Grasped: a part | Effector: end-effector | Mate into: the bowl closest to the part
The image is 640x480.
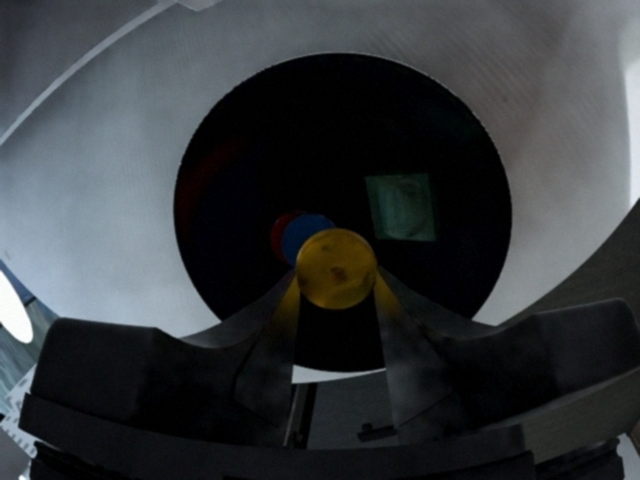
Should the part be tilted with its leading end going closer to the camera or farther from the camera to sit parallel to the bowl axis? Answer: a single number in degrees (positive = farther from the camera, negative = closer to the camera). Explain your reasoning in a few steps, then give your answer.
Leading end at (335, 265)
10 mm back along its center line: (336, 274)
If it were straight, that would be at (334, 275)
The difference has a component of 1.8 px closer to the camera
At about 1.99 px/mm, that's 1.8 / 1.99 = 0.9 mm
Its rear end leans asin(0.9 / 10) = 5° that way, so its leading end points farther from the camera
=> -5
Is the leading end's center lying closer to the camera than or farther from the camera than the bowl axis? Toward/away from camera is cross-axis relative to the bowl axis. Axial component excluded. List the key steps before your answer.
Leading end at (335, 265), bowl at (337, 244)
Gap along the axis ≈ 5.3 mm
Pushed straight in, it lands at (336, 260)
Its miss has a component of 15.7 px farther from the camera
Scale that way ≈ 1.9 px/mm
Offset = 15.7 / 1.9 = 8.3 mm
=> farther
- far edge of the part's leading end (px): (330, 299)
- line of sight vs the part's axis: 24°
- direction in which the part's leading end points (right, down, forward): [0.00, -0.33, 0.95]
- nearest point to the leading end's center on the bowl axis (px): (336, 249)
